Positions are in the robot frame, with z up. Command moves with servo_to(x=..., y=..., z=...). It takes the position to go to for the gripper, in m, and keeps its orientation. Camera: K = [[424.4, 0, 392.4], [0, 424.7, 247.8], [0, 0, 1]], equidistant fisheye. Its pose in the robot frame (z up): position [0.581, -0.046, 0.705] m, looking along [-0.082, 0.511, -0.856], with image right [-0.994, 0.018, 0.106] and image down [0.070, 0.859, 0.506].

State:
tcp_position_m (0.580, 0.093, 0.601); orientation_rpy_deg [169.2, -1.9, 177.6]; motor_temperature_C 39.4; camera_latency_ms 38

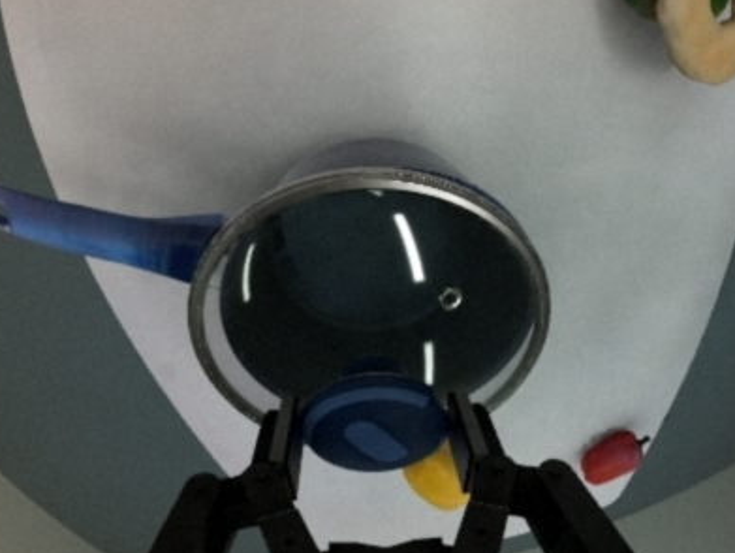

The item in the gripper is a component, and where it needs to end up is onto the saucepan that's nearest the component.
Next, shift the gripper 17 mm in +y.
servo_to(x=0.580, y=0.110, z=0.601)
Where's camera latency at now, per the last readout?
38 ms
